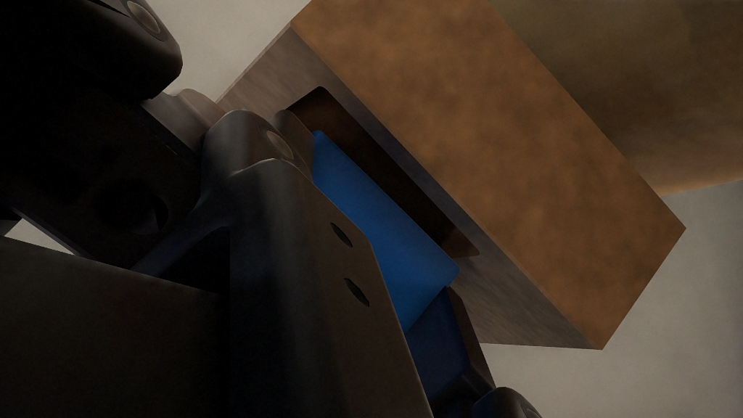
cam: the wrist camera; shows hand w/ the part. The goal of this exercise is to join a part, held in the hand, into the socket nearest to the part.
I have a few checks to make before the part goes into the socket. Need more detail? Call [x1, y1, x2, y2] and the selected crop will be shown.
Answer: [180, 70, 520, 410]
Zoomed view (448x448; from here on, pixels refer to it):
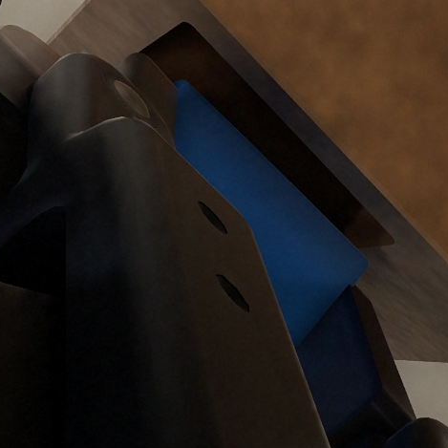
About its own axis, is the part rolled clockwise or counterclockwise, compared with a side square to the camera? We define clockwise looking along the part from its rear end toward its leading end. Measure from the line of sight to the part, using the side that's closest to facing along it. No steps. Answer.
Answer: clockwise
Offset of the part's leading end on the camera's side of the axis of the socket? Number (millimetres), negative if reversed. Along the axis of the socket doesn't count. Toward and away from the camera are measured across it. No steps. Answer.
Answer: -4.1
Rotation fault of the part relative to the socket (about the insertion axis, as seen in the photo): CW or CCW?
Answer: CCW
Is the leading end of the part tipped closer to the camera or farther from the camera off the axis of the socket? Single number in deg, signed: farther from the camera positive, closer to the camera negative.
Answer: 3
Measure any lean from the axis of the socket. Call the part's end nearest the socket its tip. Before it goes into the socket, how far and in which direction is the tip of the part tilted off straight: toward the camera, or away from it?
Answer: 3° away from the camera
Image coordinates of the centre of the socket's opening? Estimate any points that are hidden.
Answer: (260, 146)
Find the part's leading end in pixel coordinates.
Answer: (256, 182)
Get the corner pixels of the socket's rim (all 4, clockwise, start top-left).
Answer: (131, 57), (184, 16), (399, 243), (322, 253)
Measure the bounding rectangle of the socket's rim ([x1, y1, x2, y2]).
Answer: [131, 16, 399, 253]
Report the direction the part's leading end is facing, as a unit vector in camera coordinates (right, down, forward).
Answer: [0.61, -0.68, 0.41]
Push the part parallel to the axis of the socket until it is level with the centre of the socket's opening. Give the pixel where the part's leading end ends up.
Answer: (267, 169)
